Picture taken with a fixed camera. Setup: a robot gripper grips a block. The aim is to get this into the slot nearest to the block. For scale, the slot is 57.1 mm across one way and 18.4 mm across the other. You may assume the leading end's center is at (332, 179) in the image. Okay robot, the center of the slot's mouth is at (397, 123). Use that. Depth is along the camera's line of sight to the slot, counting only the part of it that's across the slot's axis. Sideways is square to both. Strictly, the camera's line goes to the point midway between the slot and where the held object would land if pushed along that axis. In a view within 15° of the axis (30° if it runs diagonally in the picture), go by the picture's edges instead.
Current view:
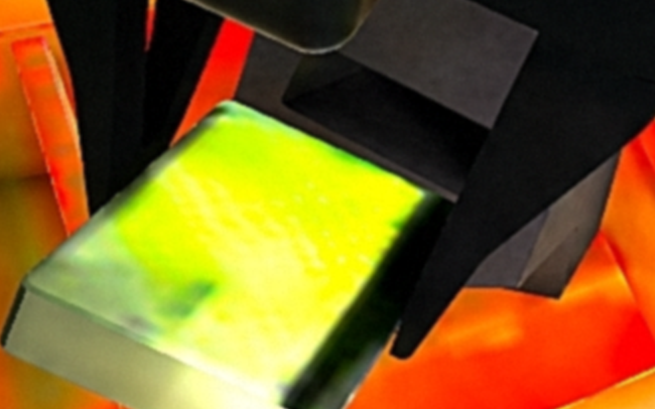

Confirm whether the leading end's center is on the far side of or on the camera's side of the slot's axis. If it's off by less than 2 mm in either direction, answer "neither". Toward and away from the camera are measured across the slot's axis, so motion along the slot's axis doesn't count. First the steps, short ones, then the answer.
Leading end at (332, 179), slot at (397, 123)
Gap along the axis ≈ 34.5 mm
Pushed straight in, it lands at (408, 136)
Its miss has a component of 3.1 px towards the camera
Scale that way ≈ 3.87 px/mm
Offset = 3.1 / 3.87 = 0.8 mm
So: neither

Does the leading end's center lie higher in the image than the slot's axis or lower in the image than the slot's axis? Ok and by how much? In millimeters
Lower, 3.8 mm

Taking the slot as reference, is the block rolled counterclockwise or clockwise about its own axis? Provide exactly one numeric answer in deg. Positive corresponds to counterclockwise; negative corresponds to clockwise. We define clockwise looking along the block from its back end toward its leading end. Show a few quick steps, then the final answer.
Across its leading end, its midline runs from (209, 123) to (455, 236)
Matched to the slot, that would run from (208, 126) to (456, 232)
So it's rolled about 2° clockwise
So: -2
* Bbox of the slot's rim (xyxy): [281, 42, 518, 205]
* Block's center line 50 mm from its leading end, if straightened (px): (177, 268)
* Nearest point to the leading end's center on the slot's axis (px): (320, 165)
